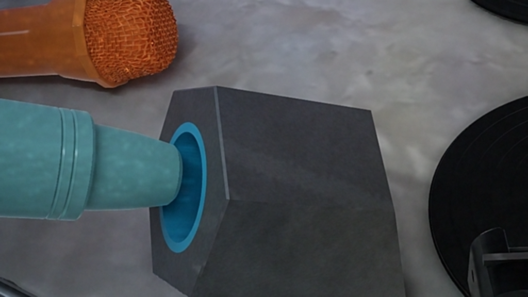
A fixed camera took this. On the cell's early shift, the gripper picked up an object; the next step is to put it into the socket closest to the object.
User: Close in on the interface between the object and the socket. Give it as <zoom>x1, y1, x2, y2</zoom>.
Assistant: <zoom>0, 7, 290, 297</zoom>
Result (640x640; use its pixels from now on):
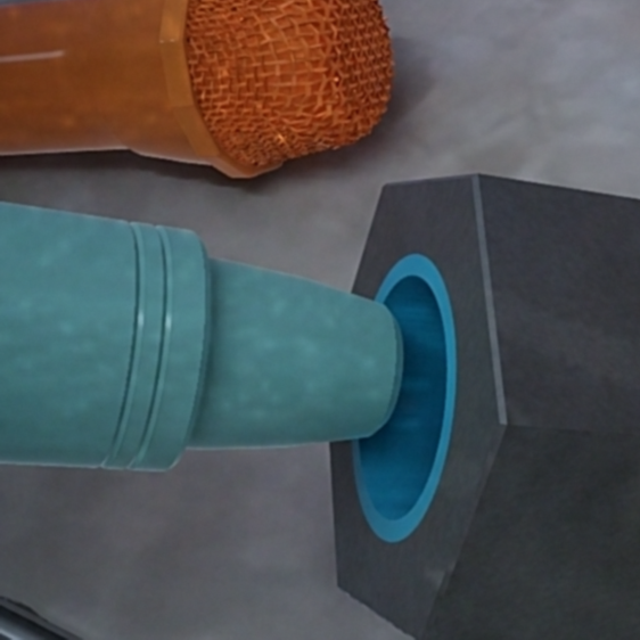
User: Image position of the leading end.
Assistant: (383, 371)
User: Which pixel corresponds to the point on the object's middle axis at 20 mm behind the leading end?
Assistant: (229, 355)
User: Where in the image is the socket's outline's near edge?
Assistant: (445, 401)
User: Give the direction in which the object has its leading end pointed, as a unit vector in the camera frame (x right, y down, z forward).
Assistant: [0.89, 0.11, 0.45]
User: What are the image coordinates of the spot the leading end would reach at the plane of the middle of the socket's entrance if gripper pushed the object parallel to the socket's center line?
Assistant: (396, 372)
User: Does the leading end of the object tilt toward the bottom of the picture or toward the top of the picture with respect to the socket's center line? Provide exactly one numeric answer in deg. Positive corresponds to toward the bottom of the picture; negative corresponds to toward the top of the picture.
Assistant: 1
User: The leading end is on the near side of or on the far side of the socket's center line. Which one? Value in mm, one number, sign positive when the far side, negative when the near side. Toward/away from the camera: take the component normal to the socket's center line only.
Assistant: 2.2
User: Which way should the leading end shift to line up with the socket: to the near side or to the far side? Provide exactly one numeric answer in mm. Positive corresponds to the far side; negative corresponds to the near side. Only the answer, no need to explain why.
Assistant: -2.2
